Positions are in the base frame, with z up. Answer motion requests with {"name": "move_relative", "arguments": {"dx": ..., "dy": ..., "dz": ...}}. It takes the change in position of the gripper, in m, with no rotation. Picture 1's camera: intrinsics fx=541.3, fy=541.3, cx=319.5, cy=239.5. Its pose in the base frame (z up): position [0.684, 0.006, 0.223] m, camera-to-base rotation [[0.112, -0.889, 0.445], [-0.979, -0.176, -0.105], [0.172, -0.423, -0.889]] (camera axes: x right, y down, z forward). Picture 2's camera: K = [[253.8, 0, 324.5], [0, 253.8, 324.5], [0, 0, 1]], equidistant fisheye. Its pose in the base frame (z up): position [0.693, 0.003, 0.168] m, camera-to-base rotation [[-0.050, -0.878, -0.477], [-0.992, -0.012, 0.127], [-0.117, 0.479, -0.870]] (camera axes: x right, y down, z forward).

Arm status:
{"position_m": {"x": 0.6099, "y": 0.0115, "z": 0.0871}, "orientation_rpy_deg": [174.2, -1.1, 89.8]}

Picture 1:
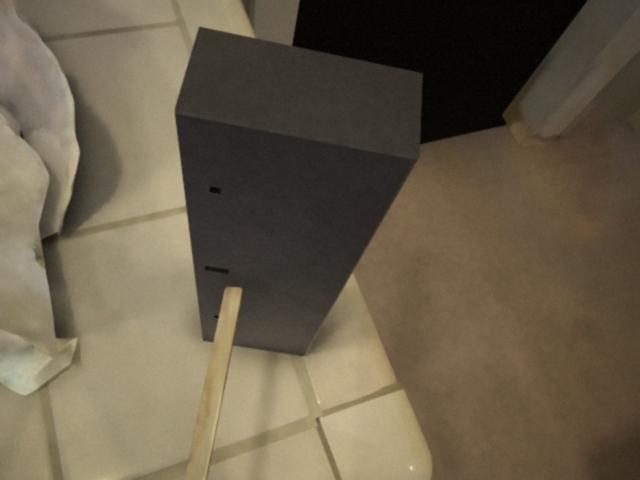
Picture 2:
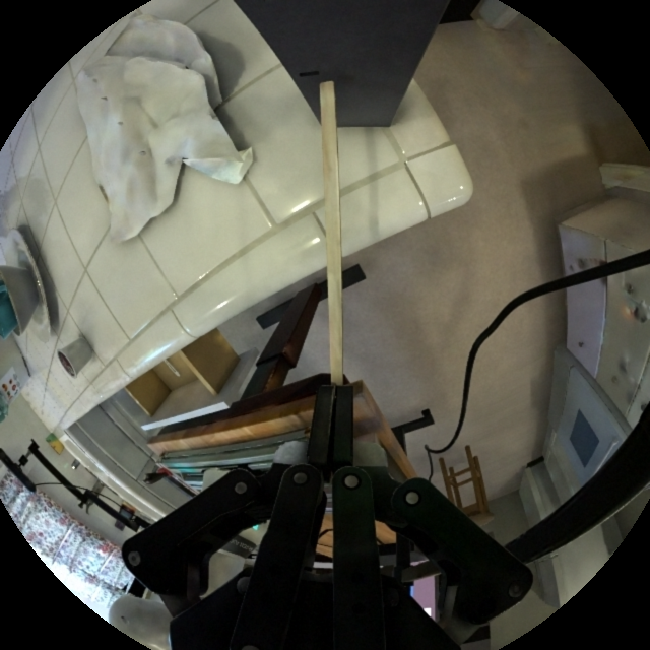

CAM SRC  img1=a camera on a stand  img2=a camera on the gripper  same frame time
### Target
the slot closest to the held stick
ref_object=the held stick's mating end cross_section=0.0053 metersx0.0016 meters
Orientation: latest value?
[174.2, -1.1, 89.8]
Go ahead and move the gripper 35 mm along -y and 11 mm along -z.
{"name": "move_relative", "arguments": {"dx": 0.0000, "dy": -0.0350, "dz": -0.0110}}
